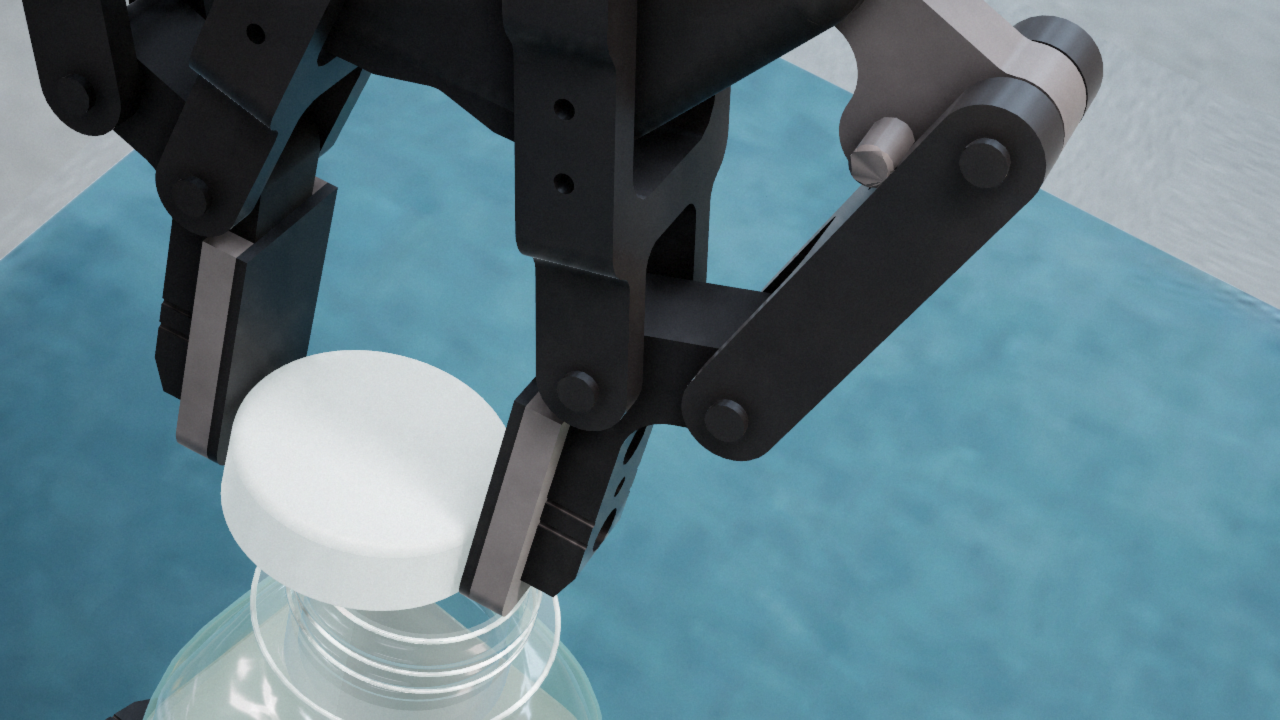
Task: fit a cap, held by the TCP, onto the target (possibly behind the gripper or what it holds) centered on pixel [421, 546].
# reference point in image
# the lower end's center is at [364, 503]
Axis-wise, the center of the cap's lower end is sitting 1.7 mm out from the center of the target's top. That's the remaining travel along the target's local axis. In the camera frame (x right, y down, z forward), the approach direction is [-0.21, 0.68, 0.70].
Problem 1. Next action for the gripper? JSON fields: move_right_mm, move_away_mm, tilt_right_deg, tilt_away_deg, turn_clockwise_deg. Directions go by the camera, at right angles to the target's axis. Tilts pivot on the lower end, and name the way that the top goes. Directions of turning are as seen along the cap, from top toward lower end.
{"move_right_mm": 8.9, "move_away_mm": -4.1, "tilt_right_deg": -1, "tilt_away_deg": -5, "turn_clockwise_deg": 0}
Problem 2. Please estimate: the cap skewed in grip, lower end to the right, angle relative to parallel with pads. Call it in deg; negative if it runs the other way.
0
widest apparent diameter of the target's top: 235 px
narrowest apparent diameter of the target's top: 183 px
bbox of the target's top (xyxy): [303, 455, 536, 643]
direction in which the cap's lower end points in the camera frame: [-0.24, 0.73, 0.64]
